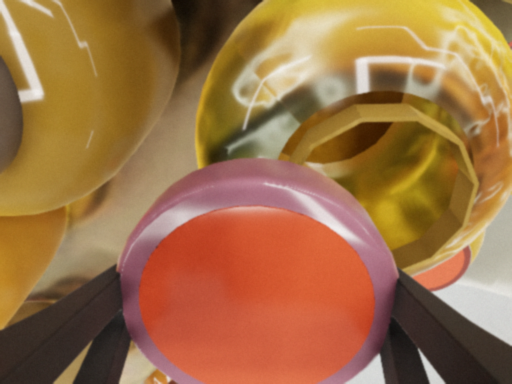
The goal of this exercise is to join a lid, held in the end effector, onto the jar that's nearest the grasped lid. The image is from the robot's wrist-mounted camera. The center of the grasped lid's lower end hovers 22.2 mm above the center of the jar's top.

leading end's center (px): x=257, y=276
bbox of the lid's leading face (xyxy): [133, 158, 385, 368]
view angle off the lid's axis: 36 deg
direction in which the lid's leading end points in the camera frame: [0.04, -0.40, 0.92]
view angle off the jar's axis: 35 deg
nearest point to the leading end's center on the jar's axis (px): x=396, y=250
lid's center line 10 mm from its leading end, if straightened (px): x=256, y=302
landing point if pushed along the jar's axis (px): x=259, y=231
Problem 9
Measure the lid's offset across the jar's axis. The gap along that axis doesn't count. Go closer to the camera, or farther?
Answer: Closer.
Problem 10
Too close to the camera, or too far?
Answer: Too far.
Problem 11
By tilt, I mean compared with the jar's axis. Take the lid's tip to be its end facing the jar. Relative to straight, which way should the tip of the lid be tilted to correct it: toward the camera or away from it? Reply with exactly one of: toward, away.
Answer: toward
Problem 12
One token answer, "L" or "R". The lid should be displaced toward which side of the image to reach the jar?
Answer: R
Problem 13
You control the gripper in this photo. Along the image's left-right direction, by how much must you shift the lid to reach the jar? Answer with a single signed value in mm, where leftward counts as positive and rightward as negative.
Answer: -39.3 mm
